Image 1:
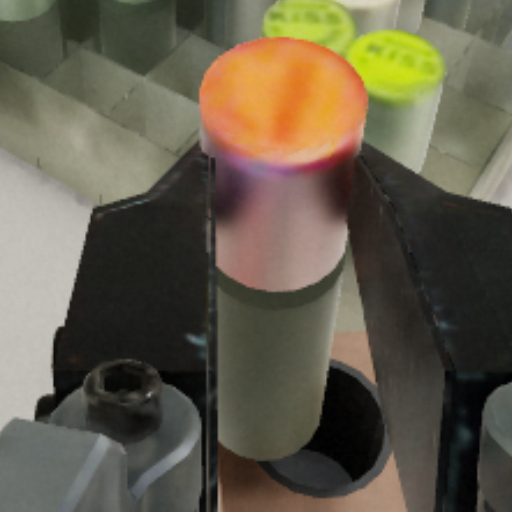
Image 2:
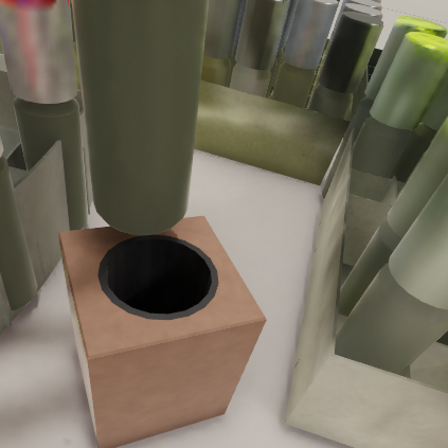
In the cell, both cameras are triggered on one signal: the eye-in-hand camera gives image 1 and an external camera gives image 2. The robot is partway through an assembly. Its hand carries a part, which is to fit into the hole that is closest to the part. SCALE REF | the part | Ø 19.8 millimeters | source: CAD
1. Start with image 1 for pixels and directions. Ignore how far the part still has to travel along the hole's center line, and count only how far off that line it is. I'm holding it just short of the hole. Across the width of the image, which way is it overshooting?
To the left.
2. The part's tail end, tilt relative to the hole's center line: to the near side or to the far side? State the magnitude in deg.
near side, 2.1 degrees
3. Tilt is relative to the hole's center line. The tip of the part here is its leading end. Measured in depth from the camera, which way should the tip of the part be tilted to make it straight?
Toward the camera
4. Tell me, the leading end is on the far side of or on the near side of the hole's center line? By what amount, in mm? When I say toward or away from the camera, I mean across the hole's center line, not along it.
near side, 4.3 mm
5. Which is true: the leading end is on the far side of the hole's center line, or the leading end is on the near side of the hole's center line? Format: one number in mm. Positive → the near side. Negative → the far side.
4.3
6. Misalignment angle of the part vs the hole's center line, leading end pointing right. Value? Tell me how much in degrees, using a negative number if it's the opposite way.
1.0
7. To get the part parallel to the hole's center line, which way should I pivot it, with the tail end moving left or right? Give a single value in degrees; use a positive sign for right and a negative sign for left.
1.0
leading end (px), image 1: (261, 407)
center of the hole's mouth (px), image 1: (318, 423)
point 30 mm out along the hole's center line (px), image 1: (336, 328)
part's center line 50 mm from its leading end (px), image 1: (274, 232)
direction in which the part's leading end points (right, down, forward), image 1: [0.01, 0.72, 0.69]
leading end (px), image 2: (141, 210)
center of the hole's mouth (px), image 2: (159, 273)
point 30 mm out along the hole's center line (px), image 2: (172, 142)
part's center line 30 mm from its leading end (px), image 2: (141, 52)
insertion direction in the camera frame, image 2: [-0.14, 0.65, 0.75]
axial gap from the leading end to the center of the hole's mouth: 9.2 mm
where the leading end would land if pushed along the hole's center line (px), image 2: (140, 242)
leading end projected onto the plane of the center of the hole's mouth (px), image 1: (258, 434)
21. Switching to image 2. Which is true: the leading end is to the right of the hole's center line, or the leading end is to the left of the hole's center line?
left
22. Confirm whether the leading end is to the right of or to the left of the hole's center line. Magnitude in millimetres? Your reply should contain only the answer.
left, 4.9 mm
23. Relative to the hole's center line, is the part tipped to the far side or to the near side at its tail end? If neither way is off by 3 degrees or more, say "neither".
neither
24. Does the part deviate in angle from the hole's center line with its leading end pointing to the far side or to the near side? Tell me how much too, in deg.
near side, 0.9 degrees
